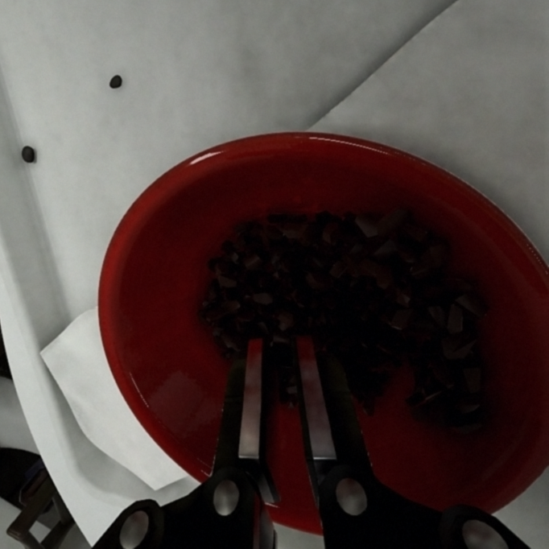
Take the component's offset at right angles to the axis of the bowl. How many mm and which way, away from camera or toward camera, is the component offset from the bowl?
10.2 mm toward the camera.
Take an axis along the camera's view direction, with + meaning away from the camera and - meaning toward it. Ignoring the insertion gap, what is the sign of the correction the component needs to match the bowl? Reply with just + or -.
+
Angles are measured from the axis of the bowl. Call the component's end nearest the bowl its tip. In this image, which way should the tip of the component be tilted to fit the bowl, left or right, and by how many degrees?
Right, 10.0 degrees
